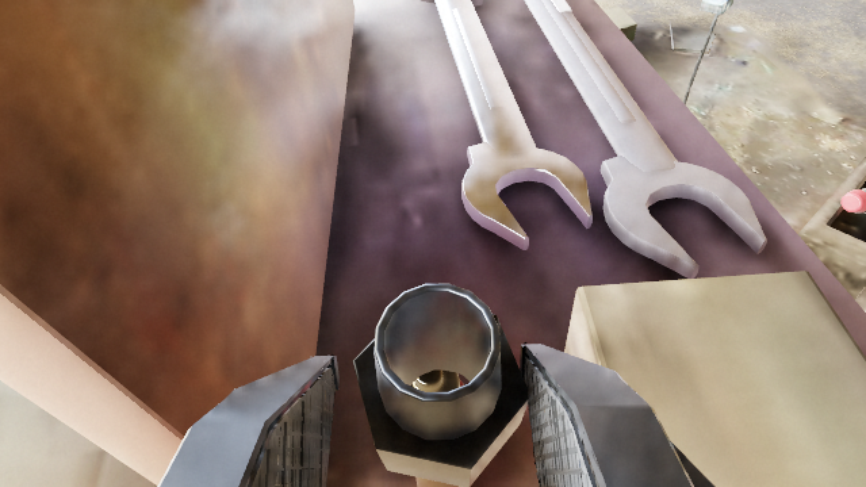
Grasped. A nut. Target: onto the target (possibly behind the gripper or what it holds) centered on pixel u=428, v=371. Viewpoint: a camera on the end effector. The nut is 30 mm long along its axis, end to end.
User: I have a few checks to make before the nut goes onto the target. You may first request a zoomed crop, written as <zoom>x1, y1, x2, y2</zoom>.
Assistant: <zoom>310, 207, 590, 487</zoom>
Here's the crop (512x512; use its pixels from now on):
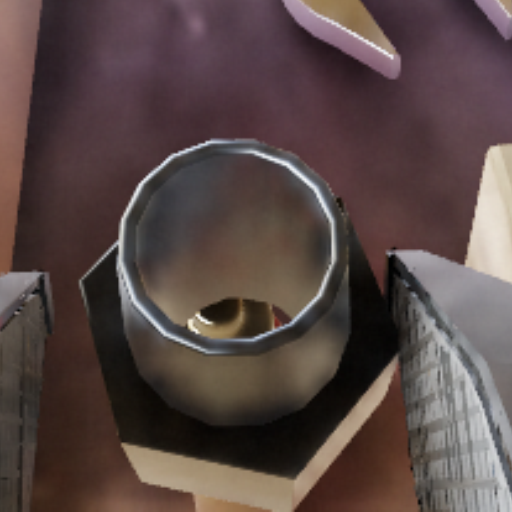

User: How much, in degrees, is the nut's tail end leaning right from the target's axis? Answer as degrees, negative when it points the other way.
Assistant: 0

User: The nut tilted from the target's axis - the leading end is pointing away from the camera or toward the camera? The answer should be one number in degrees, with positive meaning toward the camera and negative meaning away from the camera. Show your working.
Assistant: Leading end at (241, 369)
30 mm back along its center line: (232, 239)
If it were straight, that would be at (223, 152)
The difference has a component of 80.5 px toward the camera
At about 12.31 px/mm, that's 80.5 / 12.31 = 6.5 mm
Its tail end leans asin(6.5 / 30) = 13° that way, so its leading end points away from the camera
Answer: -13

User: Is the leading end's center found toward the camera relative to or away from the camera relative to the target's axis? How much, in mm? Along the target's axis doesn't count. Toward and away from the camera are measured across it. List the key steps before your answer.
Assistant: Leading end at (241, 369), target at (216, 300)
Gap along the axis ≈ 2.9 mm
Pushed straight on, it lands at (242, 385)
Its miss has a component of 86.8 px toward the camera
Scale that way ≈ 9.72 px/mm
Offset = 86.8 / 9.72 = 8.9 mm
Answer: Toward, 8.9 mm
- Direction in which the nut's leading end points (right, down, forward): [0.03, 0.52, 0.85]
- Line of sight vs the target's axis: 32°
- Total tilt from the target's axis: 13°
